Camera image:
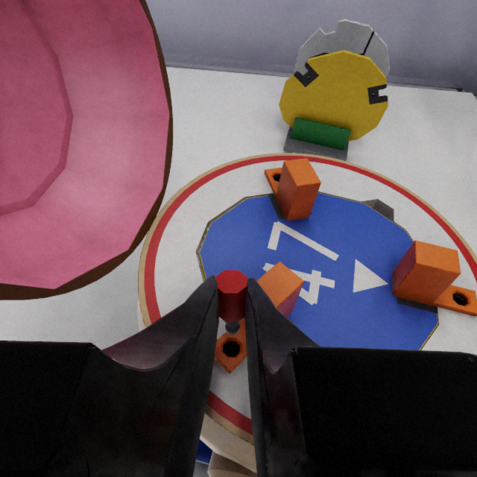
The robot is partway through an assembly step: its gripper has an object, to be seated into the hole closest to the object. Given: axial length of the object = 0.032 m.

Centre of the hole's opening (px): [231, 347]
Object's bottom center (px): [232, 333]
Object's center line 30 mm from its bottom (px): [231, 283]
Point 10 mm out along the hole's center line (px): [233, 337]
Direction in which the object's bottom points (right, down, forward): [0.01, 0.77, 0.64]
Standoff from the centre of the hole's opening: 9.3 mm
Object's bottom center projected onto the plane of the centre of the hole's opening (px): [231, 342]
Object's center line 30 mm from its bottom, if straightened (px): [239, 297]
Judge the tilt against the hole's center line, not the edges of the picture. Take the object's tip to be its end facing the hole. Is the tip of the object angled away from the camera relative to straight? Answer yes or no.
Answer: no
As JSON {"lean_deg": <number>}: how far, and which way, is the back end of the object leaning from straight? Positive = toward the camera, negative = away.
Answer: {"lean_deg": -11}
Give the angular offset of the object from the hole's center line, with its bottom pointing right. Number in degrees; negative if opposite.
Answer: 7
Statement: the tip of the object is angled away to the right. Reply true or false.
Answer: true
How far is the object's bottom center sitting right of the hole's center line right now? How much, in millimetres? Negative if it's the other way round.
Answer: -0.6
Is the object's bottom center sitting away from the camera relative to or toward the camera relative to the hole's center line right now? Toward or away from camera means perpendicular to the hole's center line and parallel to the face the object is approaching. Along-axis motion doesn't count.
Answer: Away
